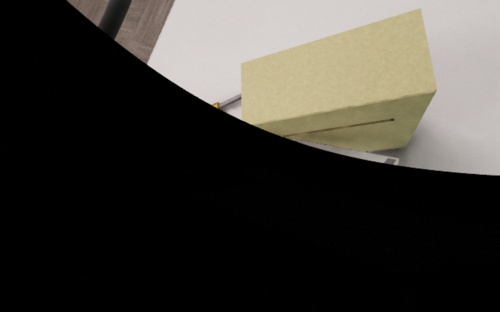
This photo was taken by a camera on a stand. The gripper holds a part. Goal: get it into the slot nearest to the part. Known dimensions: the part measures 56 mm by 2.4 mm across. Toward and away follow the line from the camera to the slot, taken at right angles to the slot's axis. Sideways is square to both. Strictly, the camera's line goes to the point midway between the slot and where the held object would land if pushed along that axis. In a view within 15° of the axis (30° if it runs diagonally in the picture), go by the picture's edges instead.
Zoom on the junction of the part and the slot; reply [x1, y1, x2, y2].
[240, 30, 430, 220]
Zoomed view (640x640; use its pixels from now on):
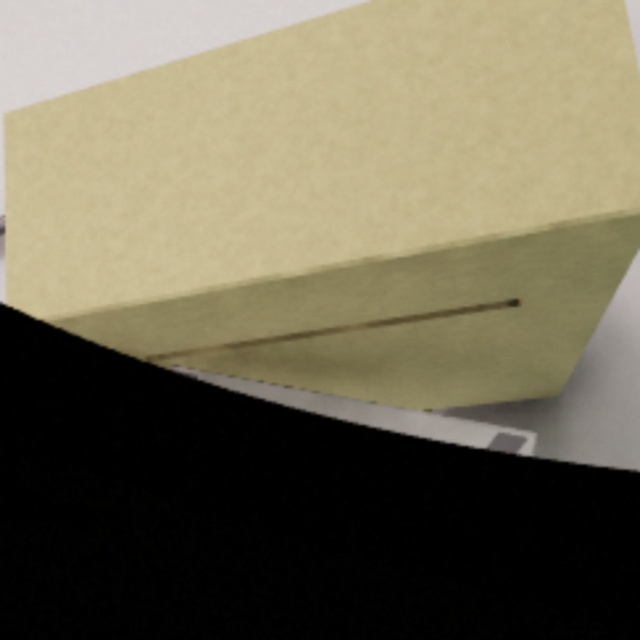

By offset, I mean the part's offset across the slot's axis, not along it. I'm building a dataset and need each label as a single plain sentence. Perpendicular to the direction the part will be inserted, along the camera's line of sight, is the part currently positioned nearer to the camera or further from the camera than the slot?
It is positioned further from the camera.

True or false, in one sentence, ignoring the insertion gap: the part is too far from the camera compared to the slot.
True, it is too far from the camera.

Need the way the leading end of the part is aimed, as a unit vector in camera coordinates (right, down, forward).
[0.28, -0.95, 0.13]

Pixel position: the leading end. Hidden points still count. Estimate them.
(339, 397)

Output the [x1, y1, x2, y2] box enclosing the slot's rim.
[142, 297, 524, 361]

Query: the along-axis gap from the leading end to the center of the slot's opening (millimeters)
9.8 mm

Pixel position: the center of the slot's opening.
(317, 333)

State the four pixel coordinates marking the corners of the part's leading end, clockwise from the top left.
(170, 363), (538, 432), (535, 436), (173, 367)

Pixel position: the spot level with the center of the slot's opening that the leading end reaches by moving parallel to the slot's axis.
(333, 339)

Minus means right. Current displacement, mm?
-2.3 mm

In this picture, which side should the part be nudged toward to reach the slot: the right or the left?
It should be nudged toward the left.

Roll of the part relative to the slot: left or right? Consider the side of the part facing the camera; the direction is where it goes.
right
